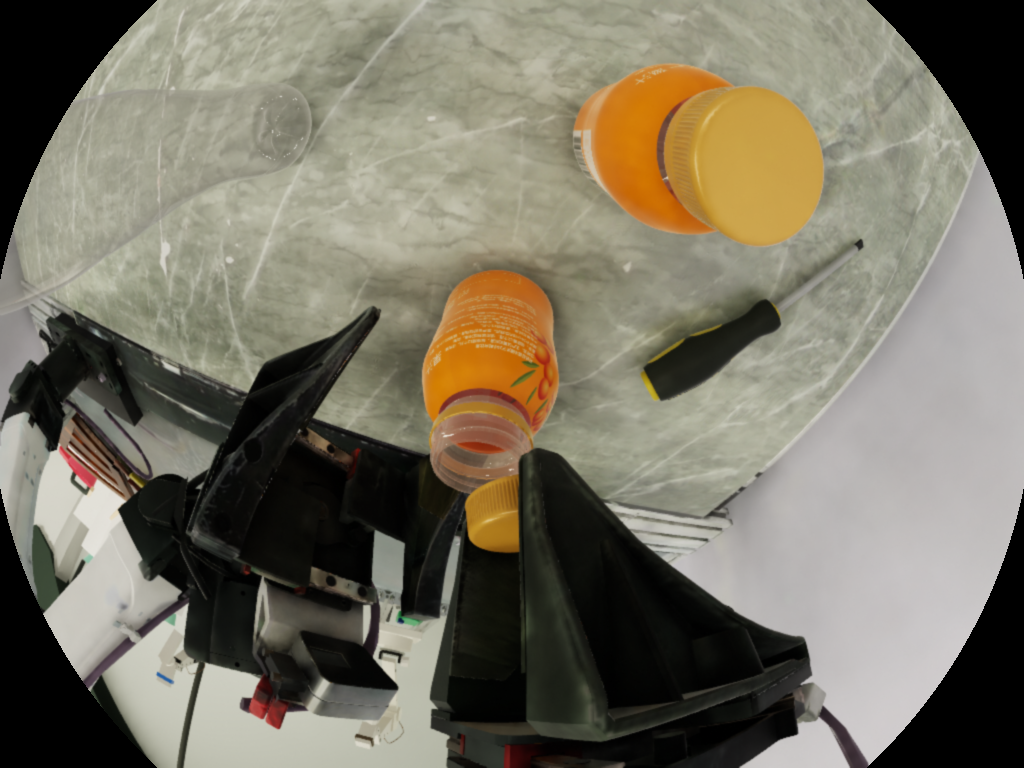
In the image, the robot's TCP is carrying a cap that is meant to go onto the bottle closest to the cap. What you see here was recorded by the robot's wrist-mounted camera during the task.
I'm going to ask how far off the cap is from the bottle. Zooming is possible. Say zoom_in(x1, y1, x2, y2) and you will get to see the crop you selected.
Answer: zoom_in(380, 340, 670, 630)
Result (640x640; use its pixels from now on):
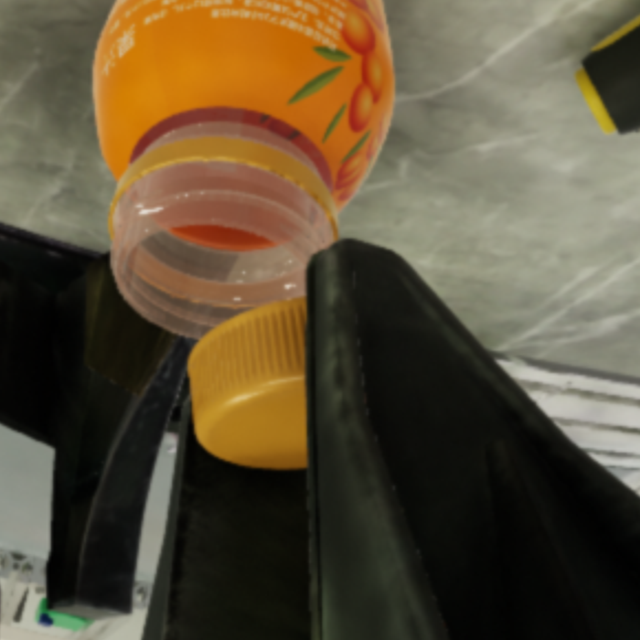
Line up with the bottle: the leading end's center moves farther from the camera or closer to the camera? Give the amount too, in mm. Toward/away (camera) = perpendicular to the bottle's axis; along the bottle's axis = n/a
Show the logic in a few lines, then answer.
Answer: Leading end at (312, 357), bottle at (216, 287)
Gap along the axis ≈ 9.3 mm
Pushed straight on, it lands at (313, 310)
Its miss has a component of 15.3 px farther from the camera
Scale that way ≈ 3.45 px/mm
Offset = 15.3 / 3.45 = 4.4 mm
Answer: closer, 4.4 mm
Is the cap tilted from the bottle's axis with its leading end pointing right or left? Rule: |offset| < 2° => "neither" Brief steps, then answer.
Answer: Leading end at (312, 357)
10 mm back along its center line: (321, 412)
If it were straight, that would be at (310, 410)
The difference has a component of 11.3 px right
At about 6.42 px/mm, that's 11.3 / 6.42 = 1.8 mm
Its tail end leans asin(1.8 / 10) = 10° that way, so its leading end points left
Answer: left
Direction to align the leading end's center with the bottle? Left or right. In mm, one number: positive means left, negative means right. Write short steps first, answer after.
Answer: Leading end at (312, 357), bottle at (216, 287)
Gap along the axis ≈ 9.3 mm
Pushed straight on, it lands at (313, 310)
Its miss has a component of 99.4 px right
Scale that way ≈ 5.98 px/mm
Offset = 99.4 / 5.98 = 16.6 mm
Answer: +16.6
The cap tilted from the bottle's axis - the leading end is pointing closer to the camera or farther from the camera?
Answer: closer
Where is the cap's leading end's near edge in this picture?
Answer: (326, 292)
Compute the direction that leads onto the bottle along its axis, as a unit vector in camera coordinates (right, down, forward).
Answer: [0.04, -0.64, 0.77]
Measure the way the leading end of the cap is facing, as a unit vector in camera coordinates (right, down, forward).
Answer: [-0.13, -0.70, 0.70]
